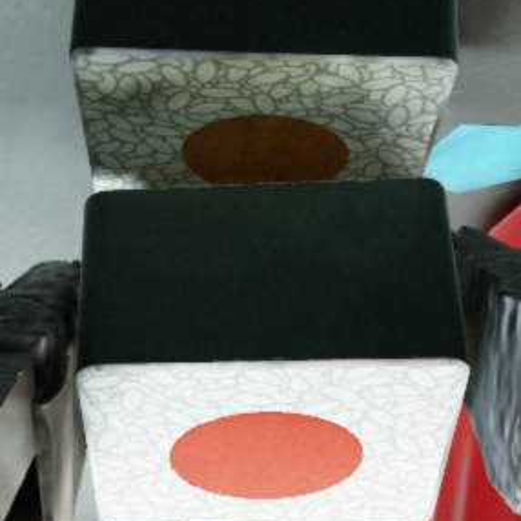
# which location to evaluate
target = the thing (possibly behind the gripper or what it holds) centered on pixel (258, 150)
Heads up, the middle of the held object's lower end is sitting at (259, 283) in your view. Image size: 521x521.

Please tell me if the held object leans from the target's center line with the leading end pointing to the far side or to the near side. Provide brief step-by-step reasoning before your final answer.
If it were straight, the held object would be seen about 67° from end-on
It's seen about 56° from end-on
Its back end leans 67 - 56 = 11° to the near side, so its leading end points to the far side
Answer: far side
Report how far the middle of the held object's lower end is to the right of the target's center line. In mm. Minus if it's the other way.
+0.6
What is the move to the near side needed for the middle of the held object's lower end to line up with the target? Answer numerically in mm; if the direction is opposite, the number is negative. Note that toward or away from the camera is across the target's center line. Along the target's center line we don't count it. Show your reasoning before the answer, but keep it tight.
Leading end at (259, 283), target at (258, 150)
Gap along the axis ≈ 9.9 mm
Pushed straight on, it lands at (261, 202)
Its miss has a component of 52.2 px to the far side
Scale that way ≈ 4.19 px/mm
Offset = 52.2 / 4.19 = 12.5 mm
Answer: +12.5
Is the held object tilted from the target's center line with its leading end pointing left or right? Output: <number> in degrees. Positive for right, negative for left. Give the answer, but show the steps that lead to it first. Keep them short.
Leading end at (259, 283)
20 mm back along its center line: (269, 445)
If it were straight, that would be at (254, 459)
The difference has a component of 14.4 px right
At about 9.66 px/mm, that's 14.4 / 9.66 = 1.5 mm
Its back end leans asin(1.5 / 20) = 4° that way, so its leading end points left
Answer: -4
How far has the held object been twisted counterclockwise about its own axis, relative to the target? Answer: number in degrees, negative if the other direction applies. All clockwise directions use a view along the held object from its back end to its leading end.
+1
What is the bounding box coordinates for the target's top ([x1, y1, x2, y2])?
[64, 46, 464, 231]
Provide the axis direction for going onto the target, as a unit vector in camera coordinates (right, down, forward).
[0.04, -0.91, 0.41]
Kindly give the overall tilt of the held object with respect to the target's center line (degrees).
12°
